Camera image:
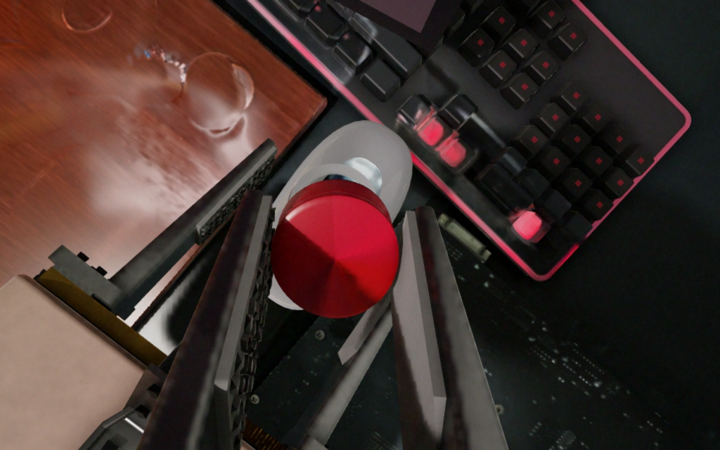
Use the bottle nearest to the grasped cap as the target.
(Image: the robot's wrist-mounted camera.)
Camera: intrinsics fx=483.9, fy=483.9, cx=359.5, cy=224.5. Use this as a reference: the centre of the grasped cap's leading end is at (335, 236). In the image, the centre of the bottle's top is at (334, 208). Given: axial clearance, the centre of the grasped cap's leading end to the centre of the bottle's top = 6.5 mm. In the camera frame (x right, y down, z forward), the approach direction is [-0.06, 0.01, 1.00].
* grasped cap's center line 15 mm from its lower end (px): (335, 255)
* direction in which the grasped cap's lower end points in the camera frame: [-0.05, -0.27, 0.96]
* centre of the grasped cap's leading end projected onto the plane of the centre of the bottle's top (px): (335, 235)
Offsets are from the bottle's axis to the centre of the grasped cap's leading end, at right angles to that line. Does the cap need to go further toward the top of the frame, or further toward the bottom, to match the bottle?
Further toward the top
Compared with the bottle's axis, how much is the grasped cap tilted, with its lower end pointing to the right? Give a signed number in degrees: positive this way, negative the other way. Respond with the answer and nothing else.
1
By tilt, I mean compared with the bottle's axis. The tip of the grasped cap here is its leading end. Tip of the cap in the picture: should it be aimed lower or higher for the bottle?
lower
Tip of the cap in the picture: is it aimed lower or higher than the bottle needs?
higher
